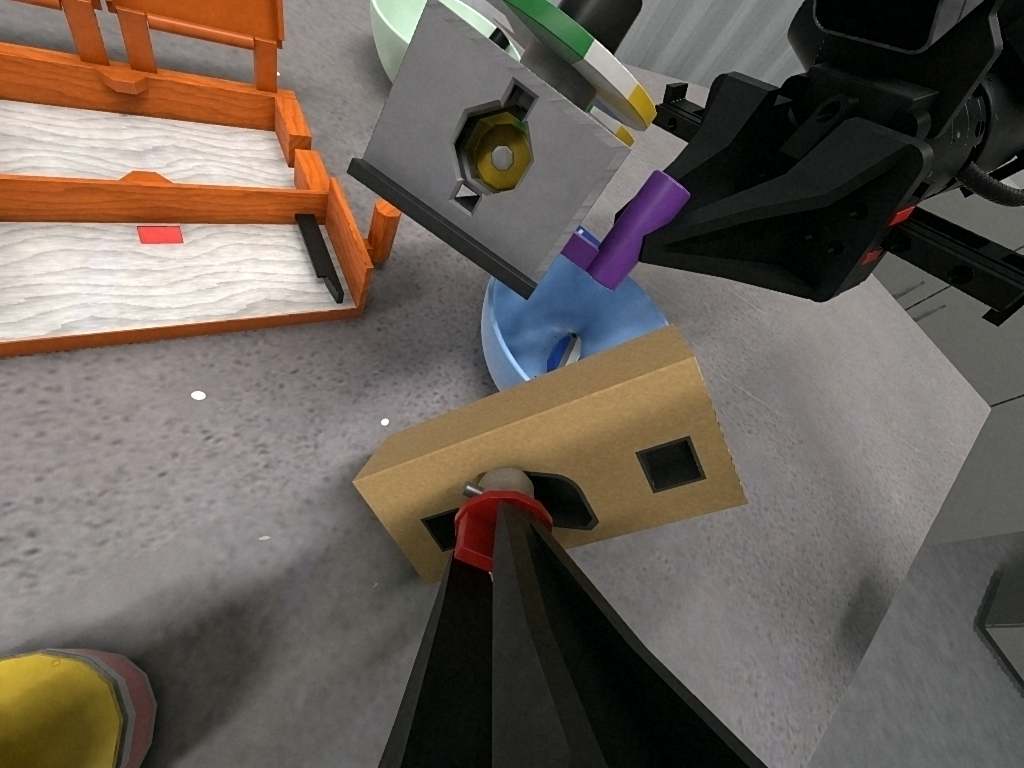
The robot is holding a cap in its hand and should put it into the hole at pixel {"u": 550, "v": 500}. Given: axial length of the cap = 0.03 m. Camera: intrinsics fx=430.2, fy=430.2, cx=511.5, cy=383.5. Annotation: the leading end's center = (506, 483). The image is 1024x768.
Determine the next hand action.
Swing the cap's tail end 7° left and 5° to the near side, pivoting on its leading end. Shift the cap 14 mm right and 5 mm to the far side. Then guide it straight in.
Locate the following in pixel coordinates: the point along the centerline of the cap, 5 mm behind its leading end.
(505, 495)
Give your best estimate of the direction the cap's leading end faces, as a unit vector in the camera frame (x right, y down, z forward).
[0.03, -0.51, 0.86]
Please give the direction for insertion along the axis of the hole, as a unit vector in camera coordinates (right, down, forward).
[0.15, -0.41, 0.90]
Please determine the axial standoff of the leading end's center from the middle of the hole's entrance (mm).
2 mm
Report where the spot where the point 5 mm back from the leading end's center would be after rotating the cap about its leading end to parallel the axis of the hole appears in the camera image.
(503, 493)
